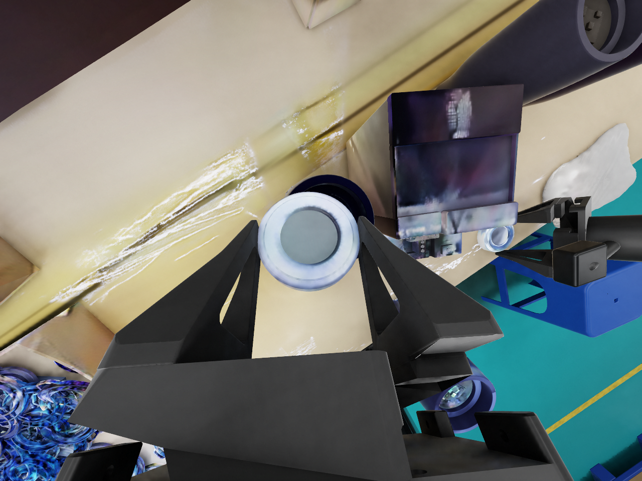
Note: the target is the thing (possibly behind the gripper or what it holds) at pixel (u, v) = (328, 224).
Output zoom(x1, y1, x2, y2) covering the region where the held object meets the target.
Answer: zoom(200, 90, 420, 310)
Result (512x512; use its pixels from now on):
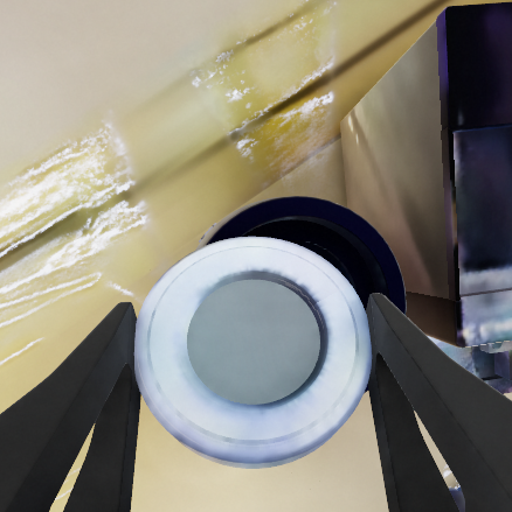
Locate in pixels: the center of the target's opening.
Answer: (299, 313)
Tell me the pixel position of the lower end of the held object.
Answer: (254, 357)
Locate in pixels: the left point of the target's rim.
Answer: (203, 314)
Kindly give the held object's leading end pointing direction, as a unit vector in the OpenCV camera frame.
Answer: [-0.05, 0.32, 0.95]
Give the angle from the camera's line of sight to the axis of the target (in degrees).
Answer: 11.8°
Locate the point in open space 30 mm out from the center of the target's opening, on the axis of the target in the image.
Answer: (317, 325)
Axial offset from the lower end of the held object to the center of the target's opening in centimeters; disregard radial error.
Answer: Unclear when looking along the axis: roughly 2.2 to 3.9 cm. A look from the side would settle it.
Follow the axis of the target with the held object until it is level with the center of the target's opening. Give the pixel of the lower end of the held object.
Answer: (247, 340)
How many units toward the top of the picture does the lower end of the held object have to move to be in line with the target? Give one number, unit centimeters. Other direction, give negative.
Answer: 0.9
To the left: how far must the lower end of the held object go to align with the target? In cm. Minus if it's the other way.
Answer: -1.7
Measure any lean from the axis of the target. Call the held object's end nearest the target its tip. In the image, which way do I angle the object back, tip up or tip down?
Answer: Tip up
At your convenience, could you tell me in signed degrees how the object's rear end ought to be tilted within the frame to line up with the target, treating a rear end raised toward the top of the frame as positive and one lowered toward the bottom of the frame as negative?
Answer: -29.9°
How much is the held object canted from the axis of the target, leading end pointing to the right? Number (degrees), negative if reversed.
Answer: 4.0
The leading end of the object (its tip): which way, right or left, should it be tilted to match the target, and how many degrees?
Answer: Left, 4.0°
